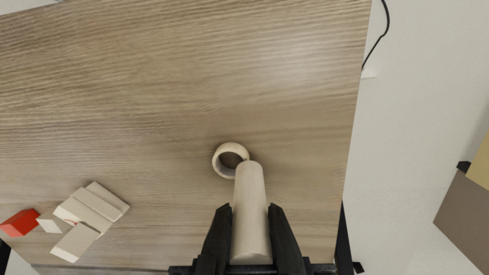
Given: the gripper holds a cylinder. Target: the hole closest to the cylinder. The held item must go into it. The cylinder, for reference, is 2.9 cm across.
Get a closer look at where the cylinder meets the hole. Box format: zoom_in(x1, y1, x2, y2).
zoom_in(140, 85, 330, 275)
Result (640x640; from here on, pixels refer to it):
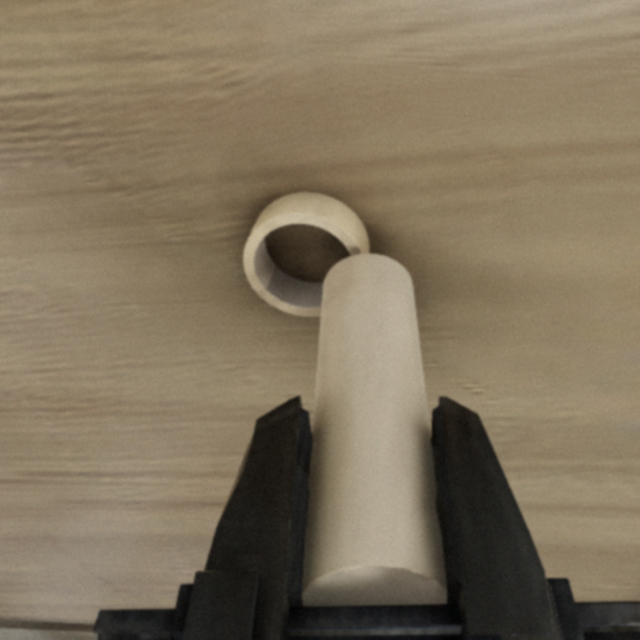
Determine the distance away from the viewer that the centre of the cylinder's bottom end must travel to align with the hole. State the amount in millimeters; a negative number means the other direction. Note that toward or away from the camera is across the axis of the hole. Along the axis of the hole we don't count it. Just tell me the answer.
-0.6
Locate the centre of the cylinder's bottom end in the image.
(367, 288)
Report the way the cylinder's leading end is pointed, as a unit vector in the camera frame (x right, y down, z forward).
[0.01, -0.51, 0.86]
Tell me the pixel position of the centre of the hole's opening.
(303, 267)
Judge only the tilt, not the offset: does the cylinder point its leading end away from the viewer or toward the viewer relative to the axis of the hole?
Toward
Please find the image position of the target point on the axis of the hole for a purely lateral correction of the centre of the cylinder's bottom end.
(302, 271)
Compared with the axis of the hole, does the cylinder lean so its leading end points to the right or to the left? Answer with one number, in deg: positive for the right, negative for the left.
-7
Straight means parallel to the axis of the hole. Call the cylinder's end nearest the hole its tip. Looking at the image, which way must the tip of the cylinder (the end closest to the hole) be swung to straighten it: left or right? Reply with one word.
right
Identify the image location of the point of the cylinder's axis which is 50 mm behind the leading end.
(370, 423)
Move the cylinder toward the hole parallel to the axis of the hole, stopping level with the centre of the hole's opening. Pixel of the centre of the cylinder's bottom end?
(368, 283)
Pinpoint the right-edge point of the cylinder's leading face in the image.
(411, 295)
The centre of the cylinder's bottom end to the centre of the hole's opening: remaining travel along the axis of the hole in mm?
2.5 mm
